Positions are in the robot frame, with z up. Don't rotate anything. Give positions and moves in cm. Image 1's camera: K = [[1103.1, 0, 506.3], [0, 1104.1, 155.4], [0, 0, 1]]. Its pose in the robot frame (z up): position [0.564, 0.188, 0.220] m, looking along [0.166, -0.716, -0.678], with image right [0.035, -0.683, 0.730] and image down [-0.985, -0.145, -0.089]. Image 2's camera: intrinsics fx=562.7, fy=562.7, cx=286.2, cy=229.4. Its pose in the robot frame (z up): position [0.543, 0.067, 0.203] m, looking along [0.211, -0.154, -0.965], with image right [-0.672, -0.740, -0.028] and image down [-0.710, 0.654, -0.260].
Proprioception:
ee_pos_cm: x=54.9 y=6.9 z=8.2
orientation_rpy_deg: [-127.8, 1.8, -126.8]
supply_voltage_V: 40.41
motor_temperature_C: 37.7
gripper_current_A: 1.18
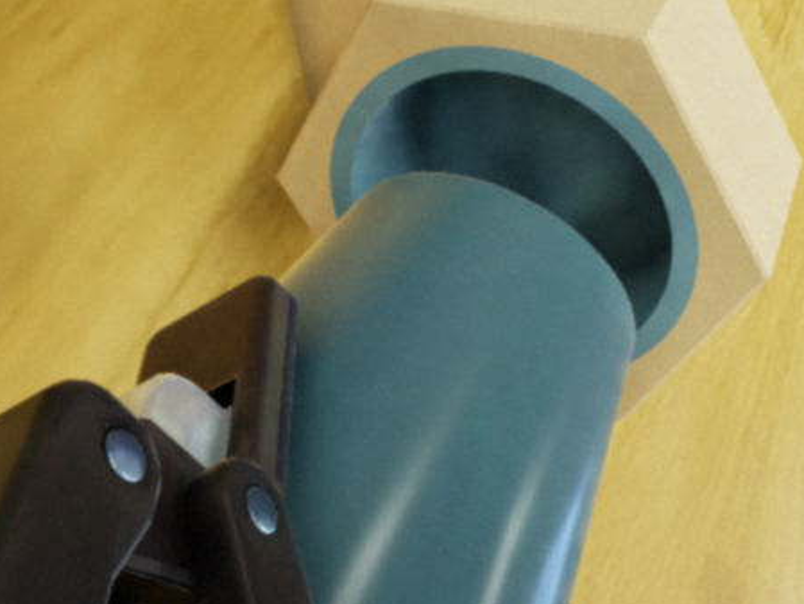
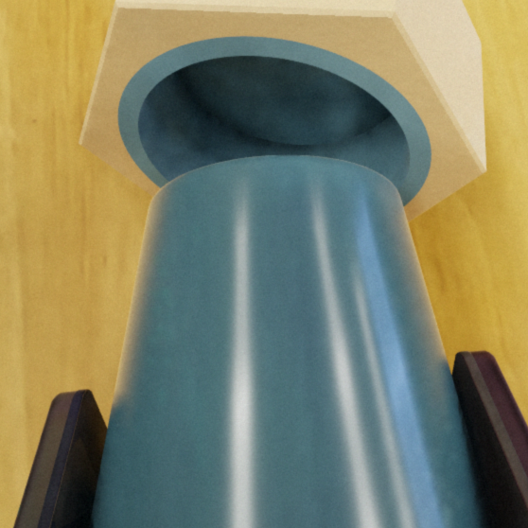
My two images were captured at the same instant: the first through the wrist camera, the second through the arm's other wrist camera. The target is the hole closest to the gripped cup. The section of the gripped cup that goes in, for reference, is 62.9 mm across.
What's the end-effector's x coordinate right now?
54.9
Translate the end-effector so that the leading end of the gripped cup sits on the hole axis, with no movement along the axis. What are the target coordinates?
x=55.1 y=7.1 z=8.0
